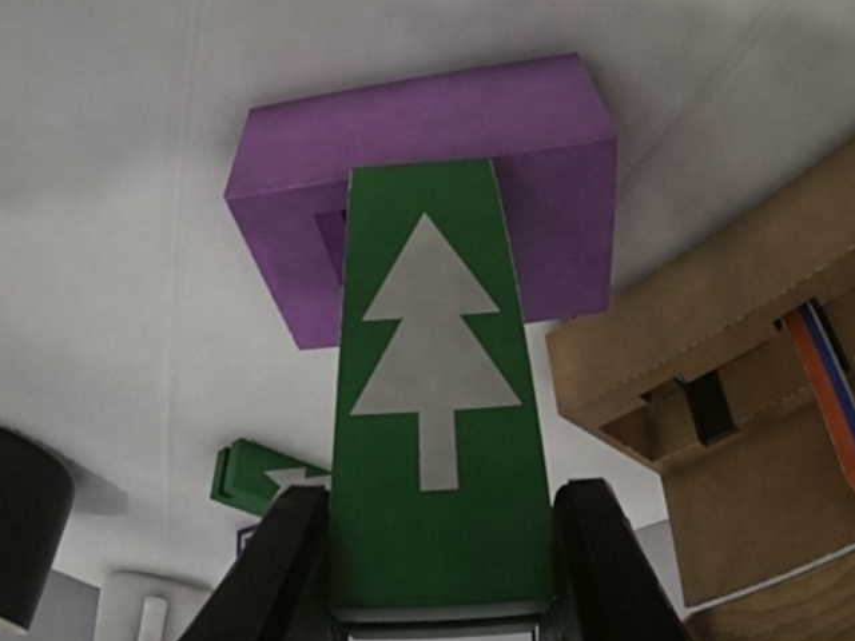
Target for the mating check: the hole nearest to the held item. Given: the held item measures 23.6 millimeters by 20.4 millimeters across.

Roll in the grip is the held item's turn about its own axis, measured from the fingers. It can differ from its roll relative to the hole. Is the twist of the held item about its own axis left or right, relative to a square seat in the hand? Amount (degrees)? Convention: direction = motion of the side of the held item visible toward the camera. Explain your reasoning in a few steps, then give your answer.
Across its leading end, its midline runs from (357, 210) to (490, 200)
Square in the fingers, that would run from (357, 210) to (490, 199)
So it's rolled about 1° right
Answer: right, 1°

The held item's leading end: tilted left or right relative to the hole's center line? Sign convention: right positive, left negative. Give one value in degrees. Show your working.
Leading end at (423, 205)
50 mm back along its center line: (438, 470)
If it were straight, that would be at (434, 470)
The difference has a component of 4.3 px right
At about 7.99 px/mm, that's 4.3 / 7.99 = 0.5 mm
Its tail end leans asin(0.5 / 50) = 1° that way, so its leading end points left
Answer: -1

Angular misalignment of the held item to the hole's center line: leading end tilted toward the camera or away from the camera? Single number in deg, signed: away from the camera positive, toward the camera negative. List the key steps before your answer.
Leading end at (423, 205)
50 mm back along its center line: (438, 470)
If it were straight, that would be at (434, 470)
The difference has a component of 0.7 px away from the camera
At about 3.33 px/mm, that's 0.7 / 3.33 = 0.2 mm
Its tail end leans asin(0.2 / 50) = 0° that way
Answer: 0

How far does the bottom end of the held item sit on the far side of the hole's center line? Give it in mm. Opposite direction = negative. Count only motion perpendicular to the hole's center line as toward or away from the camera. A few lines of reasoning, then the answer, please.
Leading end at (423, 205), hole at (392, 247)
Gap along the axis ≈ 6.5 mm
Pushed straight in, it lands at (422, 181)
Its miss has a component of 64.3 px toward the camera
Scale that way ≈ 3.86 px/mm
Offset = 64.3 / 3.86 = 16.7 mm
Answer: -16.7

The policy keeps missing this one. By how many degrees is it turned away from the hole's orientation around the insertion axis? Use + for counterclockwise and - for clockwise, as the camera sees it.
-6°
